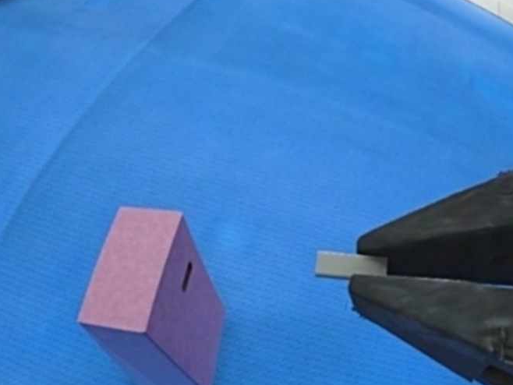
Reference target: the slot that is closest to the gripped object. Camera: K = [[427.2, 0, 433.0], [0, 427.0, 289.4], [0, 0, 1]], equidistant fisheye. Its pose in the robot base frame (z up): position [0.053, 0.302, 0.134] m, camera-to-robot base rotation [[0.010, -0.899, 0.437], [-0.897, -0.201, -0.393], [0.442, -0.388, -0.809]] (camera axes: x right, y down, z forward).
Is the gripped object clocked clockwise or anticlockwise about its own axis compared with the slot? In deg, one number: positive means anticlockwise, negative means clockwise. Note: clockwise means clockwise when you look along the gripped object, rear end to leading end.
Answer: 8
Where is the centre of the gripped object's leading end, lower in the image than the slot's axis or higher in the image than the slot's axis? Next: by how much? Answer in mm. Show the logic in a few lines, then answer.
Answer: Leading end at [316, 264], slot at [187, 276]
Gap along the axis ≈ 23.8 mm
Pushed straight in, it lands at [197, 251]
Its miss has a component of 26.9 px toward the top of the picture
Scale that way ≈ 5.4 px/mm
Offset = 26.9 / 5.4 = 5.0 mm
Answer: 5.0 mm higher
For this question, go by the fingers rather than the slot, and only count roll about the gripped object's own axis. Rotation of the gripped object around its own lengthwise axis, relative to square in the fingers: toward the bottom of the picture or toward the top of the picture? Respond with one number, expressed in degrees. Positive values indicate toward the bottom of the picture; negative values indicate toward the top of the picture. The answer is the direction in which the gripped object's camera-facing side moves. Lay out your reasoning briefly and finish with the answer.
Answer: Across its leading end, its midline runs from [315, 276] to [318, 251]
Square in the fingers, that would run from [315, 276] to [318, 251]
So it's rolled about 0°
Answer: 0
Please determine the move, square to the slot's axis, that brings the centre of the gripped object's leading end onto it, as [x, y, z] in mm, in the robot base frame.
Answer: [-6.2, 0.3, 1.4]
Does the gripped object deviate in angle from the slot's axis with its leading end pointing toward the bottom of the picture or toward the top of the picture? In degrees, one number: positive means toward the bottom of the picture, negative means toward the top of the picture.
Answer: 1
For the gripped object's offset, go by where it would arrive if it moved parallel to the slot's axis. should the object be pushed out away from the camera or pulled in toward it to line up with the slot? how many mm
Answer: pulled in toward the camera, 4.0 mm
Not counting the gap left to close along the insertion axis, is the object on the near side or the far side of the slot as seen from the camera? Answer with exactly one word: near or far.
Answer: far
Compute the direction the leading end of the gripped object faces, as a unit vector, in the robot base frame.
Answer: [-0.01, 0.97, -0.25]
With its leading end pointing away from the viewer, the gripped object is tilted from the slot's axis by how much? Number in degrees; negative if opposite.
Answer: 1
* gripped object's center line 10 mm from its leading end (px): [370, 269]
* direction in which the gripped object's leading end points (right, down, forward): [-0.98, -0.09, -0.18]
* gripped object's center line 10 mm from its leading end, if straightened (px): [369, 270]
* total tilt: 1 degree
